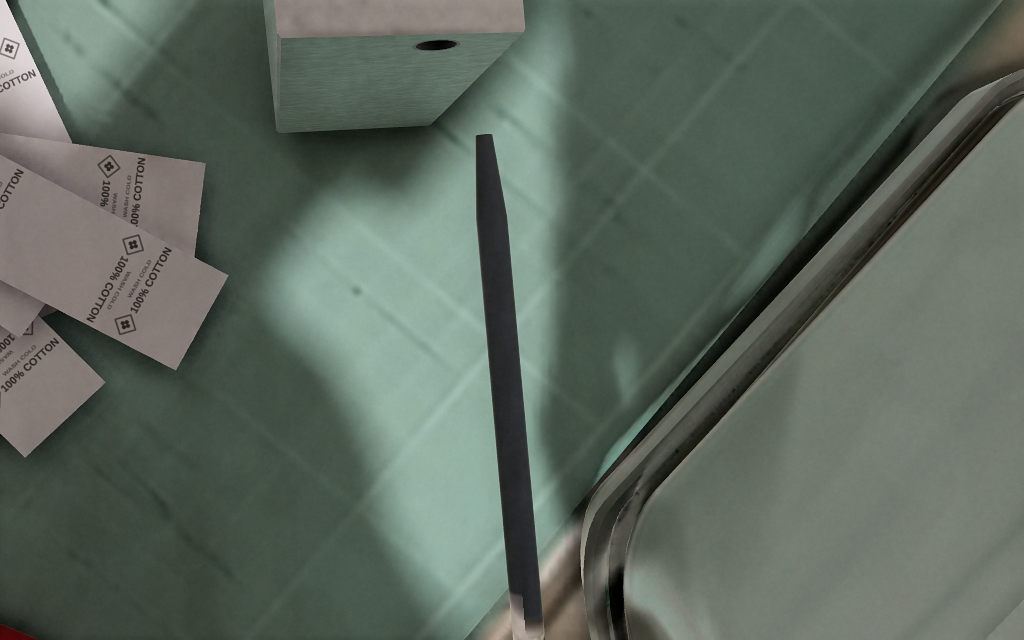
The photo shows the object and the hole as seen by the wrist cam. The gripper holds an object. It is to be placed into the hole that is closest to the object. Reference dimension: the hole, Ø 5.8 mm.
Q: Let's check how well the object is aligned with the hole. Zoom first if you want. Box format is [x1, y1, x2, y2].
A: [270, 0, 710, 440]
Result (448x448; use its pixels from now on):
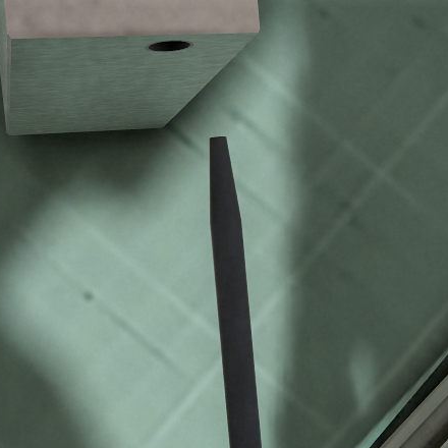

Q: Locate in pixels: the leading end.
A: (217, 137)

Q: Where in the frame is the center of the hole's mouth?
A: (169, 46)

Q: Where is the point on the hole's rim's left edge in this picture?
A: (148, 47)

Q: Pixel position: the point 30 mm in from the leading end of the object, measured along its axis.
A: (236, 345)

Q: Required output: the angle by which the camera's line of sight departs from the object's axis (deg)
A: 82.6 degrees

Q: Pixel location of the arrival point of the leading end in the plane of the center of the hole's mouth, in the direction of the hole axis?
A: (209, 48)

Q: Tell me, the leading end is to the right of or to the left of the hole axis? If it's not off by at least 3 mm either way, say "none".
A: right

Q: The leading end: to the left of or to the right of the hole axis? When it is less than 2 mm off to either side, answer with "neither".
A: right

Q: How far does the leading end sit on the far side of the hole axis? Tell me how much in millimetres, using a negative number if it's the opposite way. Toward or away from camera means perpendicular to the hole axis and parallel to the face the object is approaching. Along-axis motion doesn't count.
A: +3.3

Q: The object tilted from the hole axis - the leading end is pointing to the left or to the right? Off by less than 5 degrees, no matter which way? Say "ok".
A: ok

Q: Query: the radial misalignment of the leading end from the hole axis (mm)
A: 6.5 mm
